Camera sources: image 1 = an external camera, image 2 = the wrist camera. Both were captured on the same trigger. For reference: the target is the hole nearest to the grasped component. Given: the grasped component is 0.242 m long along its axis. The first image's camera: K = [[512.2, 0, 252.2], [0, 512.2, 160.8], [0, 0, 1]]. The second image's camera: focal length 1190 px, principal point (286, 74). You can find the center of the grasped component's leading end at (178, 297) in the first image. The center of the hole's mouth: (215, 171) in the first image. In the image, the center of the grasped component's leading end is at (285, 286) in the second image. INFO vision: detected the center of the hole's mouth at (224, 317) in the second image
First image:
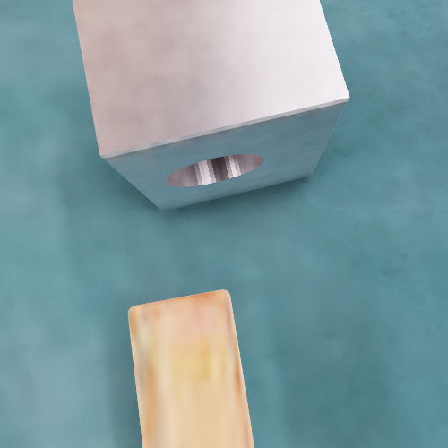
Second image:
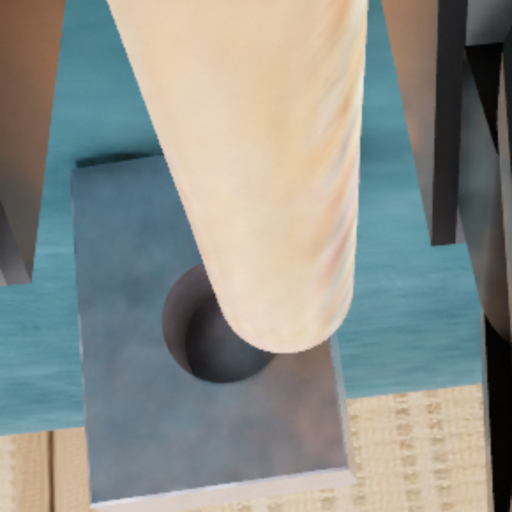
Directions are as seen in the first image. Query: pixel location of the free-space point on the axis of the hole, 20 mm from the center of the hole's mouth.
(231, 241)
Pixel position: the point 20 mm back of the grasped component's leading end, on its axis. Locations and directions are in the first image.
(190, 379)
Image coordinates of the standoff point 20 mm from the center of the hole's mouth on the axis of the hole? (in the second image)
(209, 298)
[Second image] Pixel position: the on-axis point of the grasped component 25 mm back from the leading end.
(279, 250)
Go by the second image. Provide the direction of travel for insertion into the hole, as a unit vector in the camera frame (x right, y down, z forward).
[0.10, 0.39, 0.92]
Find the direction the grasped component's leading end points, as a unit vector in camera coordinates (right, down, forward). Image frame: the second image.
[0.04, 0.41, 0.91]
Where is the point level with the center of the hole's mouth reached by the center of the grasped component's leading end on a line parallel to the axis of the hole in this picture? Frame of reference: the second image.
(300, 318)
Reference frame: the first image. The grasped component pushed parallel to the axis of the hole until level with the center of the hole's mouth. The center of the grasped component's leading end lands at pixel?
(155, 183)
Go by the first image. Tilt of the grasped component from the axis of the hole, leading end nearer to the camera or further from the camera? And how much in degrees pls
nearer, 1 deg
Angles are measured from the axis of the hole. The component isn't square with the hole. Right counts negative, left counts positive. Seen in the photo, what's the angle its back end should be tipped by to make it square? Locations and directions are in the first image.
-4°
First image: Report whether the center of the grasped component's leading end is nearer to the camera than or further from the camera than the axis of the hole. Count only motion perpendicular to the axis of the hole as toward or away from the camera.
nearer
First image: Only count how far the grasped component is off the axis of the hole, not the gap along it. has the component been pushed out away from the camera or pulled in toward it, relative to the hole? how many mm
pulled in toward the camera, 1.3 mm
